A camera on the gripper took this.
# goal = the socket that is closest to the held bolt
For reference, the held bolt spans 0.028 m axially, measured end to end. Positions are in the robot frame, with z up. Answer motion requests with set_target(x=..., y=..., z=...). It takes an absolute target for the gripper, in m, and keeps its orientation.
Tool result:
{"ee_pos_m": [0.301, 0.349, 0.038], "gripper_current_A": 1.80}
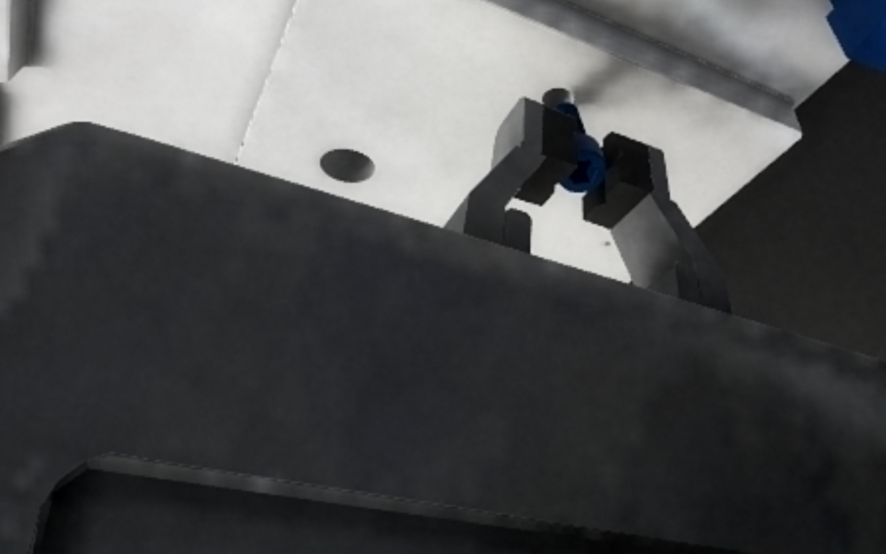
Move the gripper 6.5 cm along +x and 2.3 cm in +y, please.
set_target(x=0.366, y=0.372, z=0.038)
